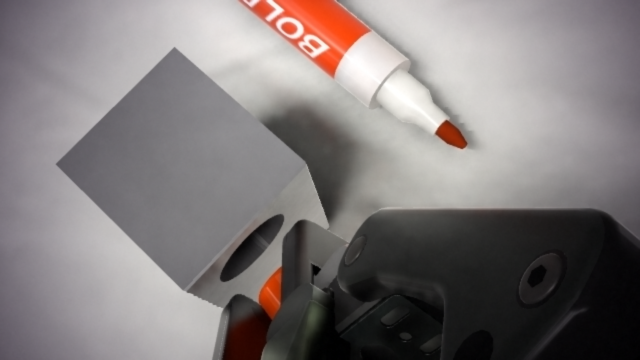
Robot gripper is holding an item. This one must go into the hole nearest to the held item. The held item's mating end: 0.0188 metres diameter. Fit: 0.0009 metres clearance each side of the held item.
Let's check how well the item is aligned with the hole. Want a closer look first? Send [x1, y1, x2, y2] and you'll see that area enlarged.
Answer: [180, 160, 330, 310]
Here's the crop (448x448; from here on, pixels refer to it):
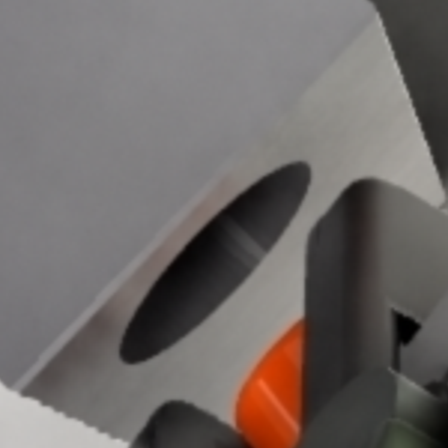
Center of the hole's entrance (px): [217, 263]
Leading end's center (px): [317, 352]
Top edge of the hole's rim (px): [309, 165]
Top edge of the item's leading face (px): [396, 278]
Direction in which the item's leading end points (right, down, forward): [-0.65, -0.65, 0.39]
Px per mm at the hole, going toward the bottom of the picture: 13.2
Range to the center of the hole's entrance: 17.2 cm
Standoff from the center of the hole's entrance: 9.8 mm
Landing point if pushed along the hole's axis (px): [226, 267]
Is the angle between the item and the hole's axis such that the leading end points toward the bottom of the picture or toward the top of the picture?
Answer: Up
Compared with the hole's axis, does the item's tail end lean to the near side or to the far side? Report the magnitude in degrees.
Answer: Near side, 8°
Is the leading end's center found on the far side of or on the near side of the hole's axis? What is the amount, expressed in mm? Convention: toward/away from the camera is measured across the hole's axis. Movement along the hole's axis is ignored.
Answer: Far side, 3.0 mm
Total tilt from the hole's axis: 10°
